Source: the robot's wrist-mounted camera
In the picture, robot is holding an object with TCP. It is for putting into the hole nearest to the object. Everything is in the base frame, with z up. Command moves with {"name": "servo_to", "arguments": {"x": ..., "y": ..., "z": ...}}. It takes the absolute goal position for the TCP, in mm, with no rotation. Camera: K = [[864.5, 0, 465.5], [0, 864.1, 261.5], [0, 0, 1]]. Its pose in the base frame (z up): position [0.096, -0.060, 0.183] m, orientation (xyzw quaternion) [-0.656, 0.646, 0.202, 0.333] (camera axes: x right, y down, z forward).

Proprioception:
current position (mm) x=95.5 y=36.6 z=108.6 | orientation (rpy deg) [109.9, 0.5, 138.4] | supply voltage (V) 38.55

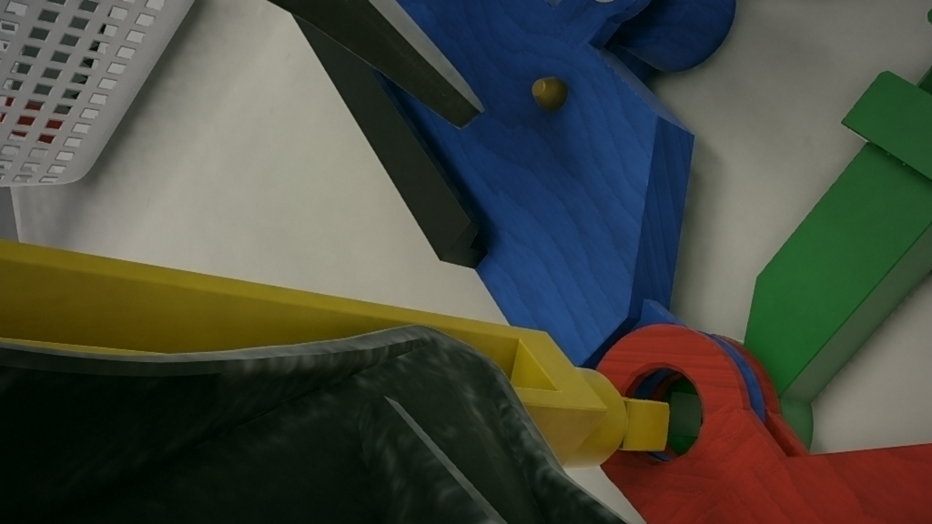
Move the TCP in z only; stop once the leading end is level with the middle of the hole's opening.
{"name": "servo_to", "arguments": {"x": 95.5, "y": 36.6, "z": 105.5}}
